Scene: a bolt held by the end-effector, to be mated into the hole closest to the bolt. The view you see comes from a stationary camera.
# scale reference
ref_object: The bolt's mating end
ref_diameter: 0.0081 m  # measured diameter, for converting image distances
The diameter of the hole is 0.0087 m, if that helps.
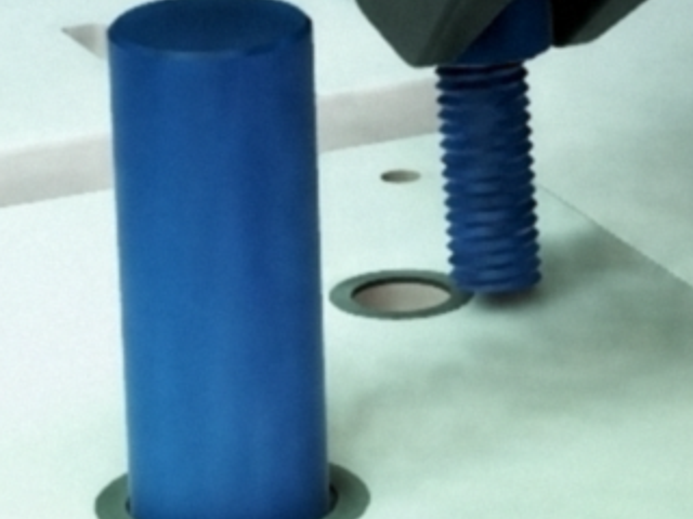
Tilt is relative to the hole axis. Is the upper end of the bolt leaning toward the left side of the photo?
Yes

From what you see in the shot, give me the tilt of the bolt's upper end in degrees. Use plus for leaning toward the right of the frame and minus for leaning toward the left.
-2.5°

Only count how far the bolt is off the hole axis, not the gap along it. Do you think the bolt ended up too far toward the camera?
Yes

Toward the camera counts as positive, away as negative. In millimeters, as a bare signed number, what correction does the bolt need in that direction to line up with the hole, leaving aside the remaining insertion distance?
-2

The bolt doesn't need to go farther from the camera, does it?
Yes, it does.

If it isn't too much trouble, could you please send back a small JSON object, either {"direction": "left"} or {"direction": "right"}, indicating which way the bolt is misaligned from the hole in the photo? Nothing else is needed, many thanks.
{"direction": "right"}

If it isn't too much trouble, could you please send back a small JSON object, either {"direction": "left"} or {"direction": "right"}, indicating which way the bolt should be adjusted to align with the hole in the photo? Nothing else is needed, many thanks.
{"direction": "left"}

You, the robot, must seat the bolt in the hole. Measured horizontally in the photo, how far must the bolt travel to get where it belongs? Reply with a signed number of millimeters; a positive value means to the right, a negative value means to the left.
-8 mm

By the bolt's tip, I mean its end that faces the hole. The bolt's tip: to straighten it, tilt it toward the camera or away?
Away, by 6.6°.

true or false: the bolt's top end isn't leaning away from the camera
false

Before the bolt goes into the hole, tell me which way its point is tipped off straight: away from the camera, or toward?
Toward
